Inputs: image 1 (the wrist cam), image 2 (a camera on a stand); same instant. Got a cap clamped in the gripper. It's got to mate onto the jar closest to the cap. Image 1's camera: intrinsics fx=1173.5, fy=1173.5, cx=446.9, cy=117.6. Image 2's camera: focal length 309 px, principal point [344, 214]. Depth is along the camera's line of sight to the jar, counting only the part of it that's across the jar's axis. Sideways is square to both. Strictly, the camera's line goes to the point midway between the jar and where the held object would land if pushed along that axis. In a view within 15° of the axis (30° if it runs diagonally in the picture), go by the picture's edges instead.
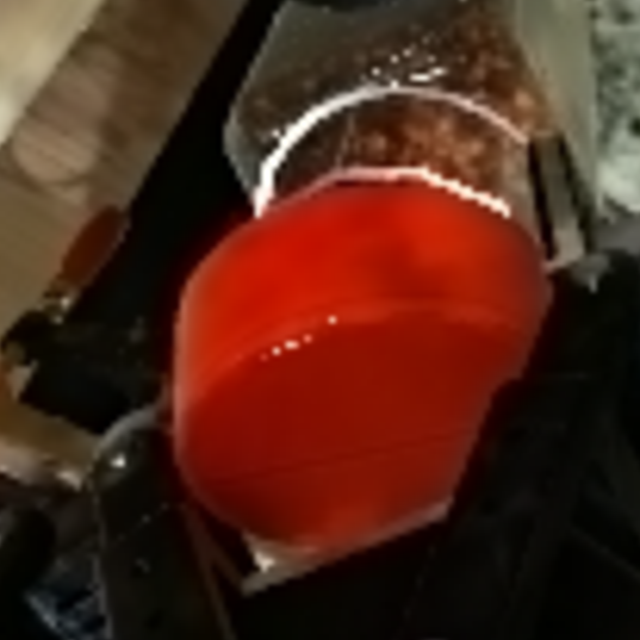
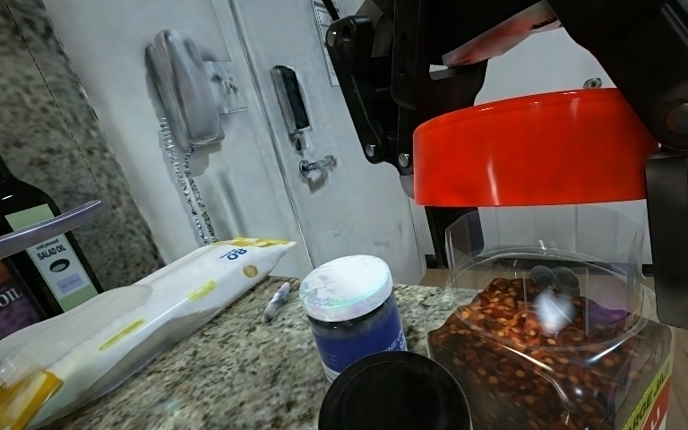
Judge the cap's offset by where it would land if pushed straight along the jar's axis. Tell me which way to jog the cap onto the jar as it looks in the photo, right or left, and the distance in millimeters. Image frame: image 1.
Right, 3 millimeters
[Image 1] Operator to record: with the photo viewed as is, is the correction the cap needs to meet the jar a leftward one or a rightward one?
Rightward
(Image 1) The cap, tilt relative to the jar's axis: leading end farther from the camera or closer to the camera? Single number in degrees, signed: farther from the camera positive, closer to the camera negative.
-9.6
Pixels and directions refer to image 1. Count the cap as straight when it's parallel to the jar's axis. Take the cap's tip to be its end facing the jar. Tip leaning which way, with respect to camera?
Toward the camera.
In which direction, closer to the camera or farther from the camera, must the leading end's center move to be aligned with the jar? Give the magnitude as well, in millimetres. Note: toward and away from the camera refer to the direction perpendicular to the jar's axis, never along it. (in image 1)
Farther, 4 mm
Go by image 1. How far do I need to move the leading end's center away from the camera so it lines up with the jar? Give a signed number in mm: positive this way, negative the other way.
+4
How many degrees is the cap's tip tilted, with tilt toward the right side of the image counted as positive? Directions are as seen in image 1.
-14.4°
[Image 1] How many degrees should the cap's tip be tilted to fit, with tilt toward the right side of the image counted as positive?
14.4°
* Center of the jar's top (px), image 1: [394, 299]
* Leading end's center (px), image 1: [370, 320]
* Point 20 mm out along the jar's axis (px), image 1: [378, 385]
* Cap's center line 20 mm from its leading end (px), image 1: [383, 434]
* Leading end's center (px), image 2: [516, 199]
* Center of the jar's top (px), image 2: [529, 228]
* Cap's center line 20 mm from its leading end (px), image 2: [515, 127]
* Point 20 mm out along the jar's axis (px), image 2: [525, 164]
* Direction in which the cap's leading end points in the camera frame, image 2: [0.06, 1.00, 0.08]
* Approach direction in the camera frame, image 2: [0.24, 0.92, 0.31]
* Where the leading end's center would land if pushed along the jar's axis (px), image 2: [519, 235]
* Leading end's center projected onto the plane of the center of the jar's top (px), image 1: [380, 274]
